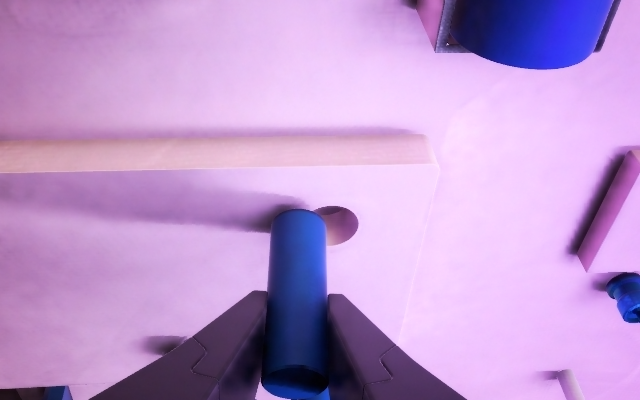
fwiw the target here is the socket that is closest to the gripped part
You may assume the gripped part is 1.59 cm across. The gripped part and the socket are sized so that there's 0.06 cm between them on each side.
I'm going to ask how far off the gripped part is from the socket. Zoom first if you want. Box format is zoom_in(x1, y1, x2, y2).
zoom_in(190, 60, 530, 400)
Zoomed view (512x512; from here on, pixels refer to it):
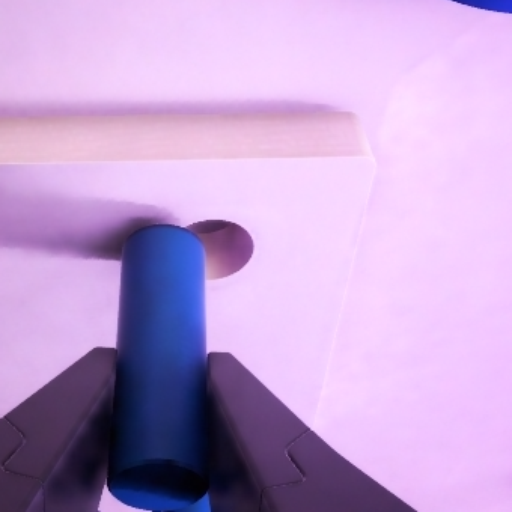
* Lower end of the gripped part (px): [163, 250]
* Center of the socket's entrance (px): [210, 251]
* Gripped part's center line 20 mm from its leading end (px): [161, 334]
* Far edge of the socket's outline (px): [212, 280]
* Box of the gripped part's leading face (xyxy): [122, 221, 204, 277]
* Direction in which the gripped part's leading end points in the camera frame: [-0.01, -0.71, 0.71]
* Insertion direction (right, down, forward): [-0.09, -0.69, 0.72]
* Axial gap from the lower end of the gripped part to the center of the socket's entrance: 3.6 mm
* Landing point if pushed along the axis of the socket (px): [162, 237]
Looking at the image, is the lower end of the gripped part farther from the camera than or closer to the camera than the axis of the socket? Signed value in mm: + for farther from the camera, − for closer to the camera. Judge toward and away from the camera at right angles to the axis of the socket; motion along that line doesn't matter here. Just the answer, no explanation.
-5.4
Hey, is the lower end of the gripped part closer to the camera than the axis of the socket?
Yes
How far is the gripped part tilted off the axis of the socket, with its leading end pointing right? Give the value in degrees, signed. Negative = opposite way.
5
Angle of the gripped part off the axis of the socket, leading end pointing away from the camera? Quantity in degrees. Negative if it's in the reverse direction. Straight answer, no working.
-1
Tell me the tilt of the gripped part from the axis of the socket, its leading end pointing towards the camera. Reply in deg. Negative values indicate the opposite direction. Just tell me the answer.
1
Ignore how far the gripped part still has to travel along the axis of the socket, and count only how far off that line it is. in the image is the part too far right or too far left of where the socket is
too far left
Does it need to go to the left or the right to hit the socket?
right
